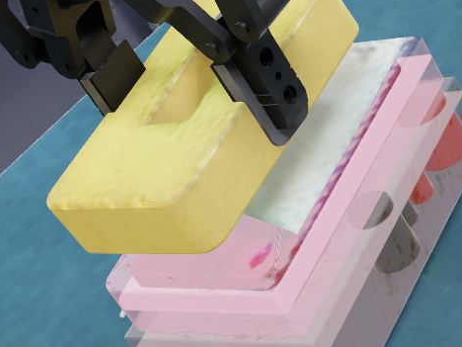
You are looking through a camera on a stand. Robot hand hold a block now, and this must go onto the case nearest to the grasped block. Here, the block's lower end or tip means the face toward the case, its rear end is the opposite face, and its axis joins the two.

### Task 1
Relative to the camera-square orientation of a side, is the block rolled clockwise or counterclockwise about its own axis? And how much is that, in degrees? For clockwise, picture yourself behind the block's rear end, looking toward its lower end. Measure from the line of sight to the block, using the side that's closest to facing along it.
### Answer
counterclockwise, 35°

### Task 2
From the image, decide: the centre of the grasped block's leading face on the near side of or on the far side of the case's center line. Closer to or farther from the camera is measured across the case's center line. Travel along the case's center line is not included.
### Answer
far side

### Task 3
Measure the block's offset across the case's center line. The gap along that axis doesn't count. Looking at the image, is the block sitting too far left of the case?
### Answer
Yes

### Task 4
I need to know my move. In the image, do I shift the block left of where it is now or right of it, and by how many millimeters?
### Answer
Right of it, 6.9 mm

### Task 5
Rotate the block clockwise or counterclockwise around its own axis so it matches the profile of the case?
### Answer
counterclockwise

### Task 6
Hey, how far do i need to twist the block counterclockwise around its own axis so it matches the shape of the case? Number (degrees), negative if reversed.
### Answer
4

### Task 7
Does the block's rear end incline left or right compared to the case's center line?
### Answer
left

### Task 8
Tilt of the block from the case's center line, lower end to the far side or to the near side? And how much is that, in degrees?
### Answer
near side, 2°

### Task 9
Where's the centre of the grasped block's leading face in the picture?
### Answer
(224, 138)

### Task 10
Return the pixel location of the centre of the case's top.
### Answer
(261, 160)

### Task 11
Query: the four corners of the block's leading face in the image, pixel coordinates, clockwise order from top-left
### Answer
(230, 39), (368, 22), (217, 256), (78, 255)

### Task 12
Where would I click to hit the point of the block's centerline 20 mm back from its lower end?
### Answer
(193, 97)

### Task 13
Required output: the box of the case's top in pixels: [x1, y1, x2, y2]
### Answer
[93, 33, 422, 293]

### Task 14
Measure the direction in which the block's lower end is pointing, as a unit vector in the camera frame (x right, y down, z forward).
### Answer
[0.51, 0.67, 0.54]

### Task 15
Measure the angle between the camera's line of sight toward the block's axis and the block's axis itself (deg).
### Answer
62°

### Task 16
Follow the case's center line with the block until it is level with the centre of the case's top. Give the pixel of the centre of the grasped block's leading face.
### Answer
(242, 167)

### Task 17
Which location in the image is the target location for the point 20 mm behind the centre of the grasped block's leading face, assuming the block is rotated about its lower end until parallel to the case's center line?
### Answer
(197, 96)

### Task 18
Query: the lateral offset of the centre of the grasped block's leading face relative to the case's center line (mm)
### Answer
7.3 mm
